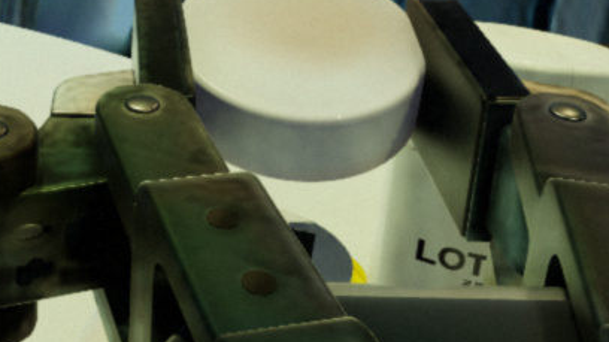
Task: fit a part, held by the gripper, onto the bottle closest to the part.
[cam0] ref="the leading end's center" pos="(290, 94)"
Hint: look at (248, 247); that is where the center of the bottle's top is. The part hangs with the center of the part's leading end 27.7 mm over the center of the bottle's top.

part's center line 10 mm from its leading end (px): (296, 45)
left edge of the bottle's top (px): (146, 228)
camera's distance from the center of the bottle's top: 18.3 cm
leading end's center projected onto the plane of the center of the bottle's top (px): (269, 249)
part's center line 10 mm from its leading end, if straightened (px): (298, 35)

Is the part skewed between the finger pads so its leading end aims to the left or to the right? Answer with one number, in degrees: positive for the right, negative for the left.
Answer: 1

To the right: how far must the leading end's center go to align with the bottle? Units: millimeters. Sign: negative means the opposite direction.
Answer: -3.5

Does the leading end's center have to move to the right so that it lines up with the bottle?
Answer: no

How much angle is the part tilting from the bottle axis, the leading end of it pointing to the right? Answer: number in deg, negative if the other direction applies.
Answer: 1

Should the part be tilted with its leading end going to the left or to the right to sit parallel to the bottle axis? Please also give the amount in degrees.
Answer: 1° left

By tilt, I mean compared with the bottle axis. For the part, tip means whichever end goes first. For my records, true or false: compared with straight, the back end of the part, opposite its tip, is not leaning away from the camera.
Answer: True

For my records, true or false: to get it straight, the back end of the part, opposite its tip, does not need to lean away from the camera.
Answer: False
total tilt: 21°
